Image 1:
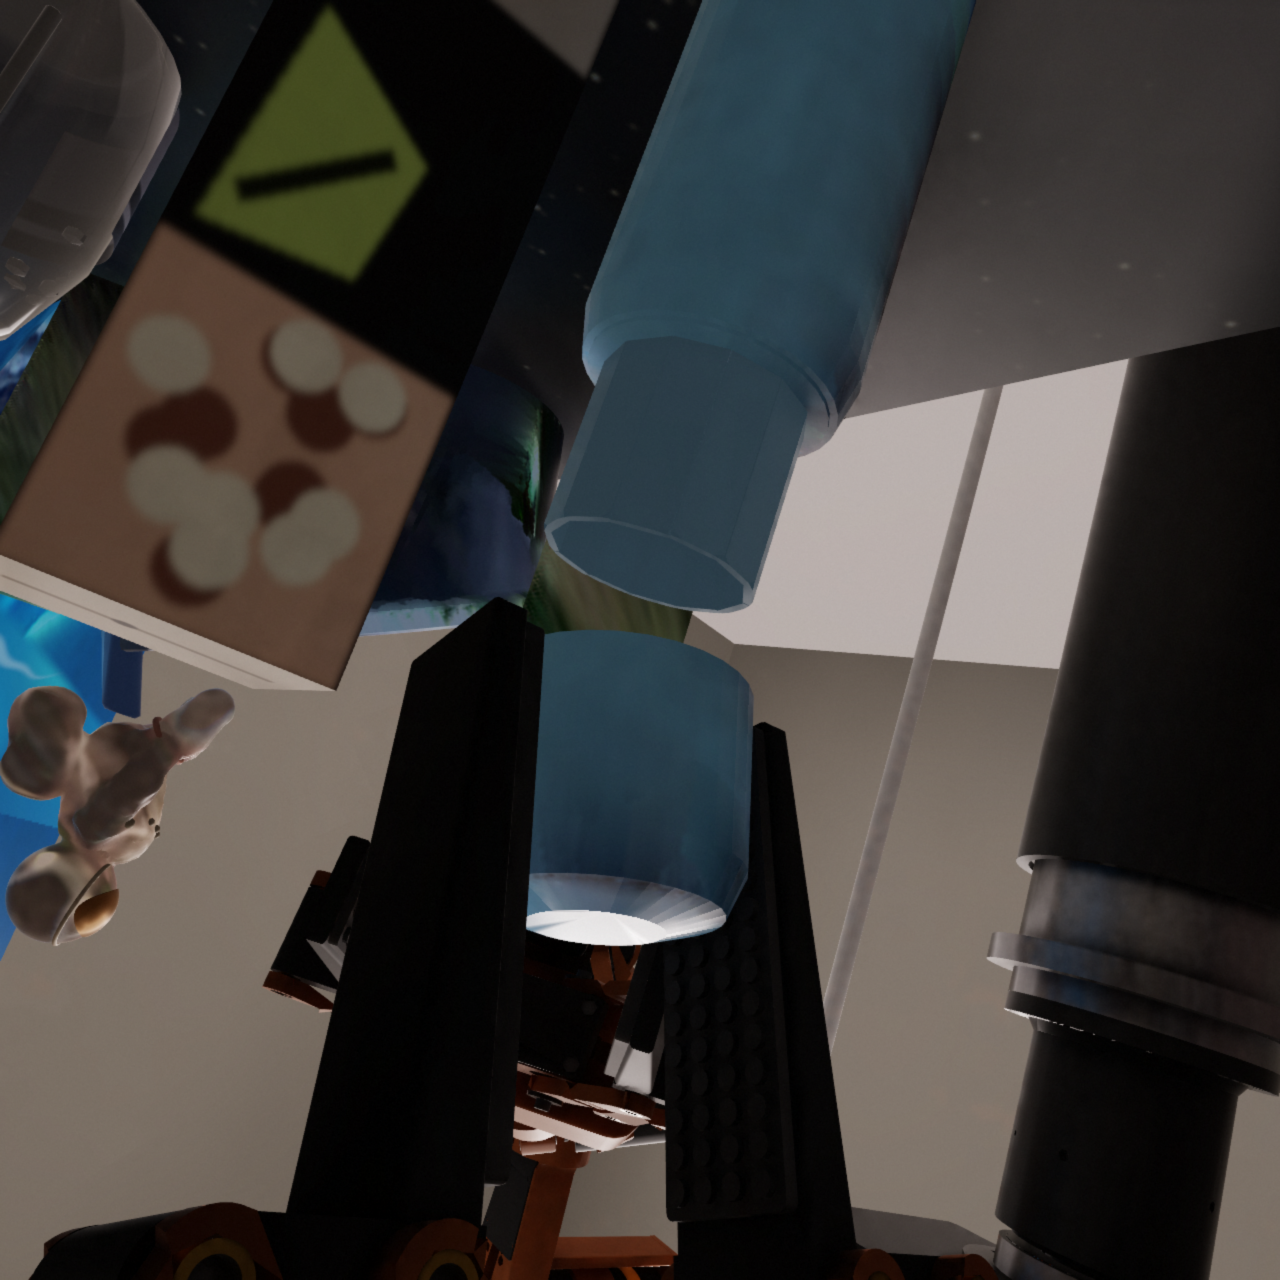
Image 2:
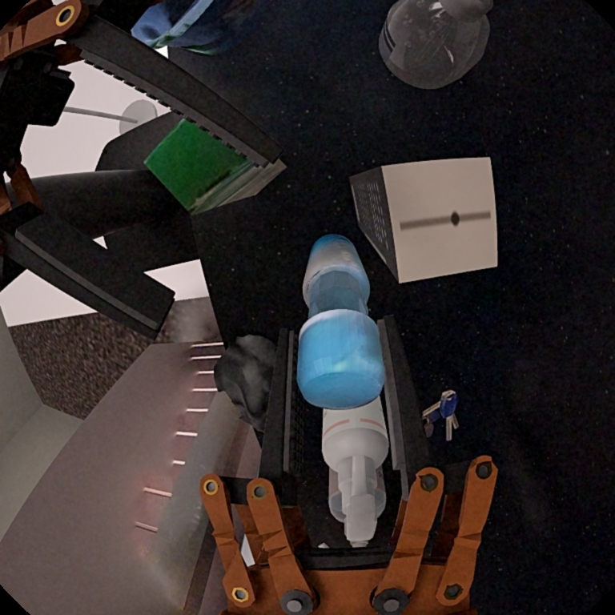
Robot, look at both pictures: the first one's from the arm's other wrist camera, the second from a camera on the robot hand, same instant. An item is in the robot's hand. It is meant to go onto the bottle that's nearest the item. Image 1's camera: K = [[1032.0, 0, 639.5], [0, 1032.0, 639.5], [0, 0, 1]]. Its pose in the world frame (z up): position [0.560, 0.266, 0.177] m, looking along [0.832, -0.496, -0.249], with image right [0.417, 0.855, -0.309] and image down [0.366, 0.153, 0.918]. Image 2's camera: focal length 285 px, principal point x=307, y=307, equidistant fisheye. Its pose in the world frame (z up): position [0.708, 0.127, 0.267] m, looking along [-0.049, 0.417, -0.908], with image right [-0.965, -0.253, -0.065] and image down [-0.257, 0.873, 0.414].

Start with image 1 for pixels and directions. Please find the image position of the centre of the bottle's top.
x=647, y=568
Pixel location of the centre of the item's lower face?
x=616, y=697
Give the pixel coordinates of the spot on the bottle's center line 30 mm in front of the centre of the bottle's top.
x=582, y=760
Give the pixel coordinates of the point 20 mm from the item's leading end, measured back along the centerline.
x=603, y=833
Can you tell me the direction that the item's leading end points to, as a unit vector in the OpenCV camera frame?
[0.07, -0.87, 0.48]
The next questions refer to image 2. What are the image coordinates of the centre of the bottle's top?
x=338, y=315
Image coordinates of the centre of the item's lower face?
x=339, y=338
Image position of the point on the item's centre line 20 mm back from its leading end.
x=341, y=372
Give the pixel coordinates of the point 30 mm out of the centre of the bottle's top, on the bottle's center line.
x=340, y=344
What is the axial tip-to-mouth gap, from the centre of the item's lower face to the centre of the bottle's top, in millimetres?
20.2
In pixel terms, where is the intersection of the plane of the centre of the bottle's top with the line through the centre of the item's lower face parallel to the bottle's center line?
x=338, y=319
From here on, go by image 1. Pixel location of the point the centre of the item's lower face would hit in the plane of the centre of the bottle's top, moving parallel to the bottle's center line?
x=659, y=568
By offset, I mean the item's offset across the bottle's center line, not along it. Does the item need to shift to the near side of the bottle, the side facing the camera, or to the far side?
far
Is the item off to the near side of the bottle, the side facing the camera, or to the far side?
near
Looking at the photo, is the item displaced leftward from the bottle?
No
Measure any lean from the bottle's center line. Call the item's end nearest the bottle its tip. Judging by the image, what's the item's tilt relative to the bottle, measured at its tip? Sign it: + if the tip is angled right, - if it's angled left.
-12°
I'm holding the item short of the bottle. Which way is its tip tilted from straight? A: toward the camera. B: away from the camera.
B
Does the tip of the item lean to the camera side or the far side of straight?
It leans to the far side, by 15°.
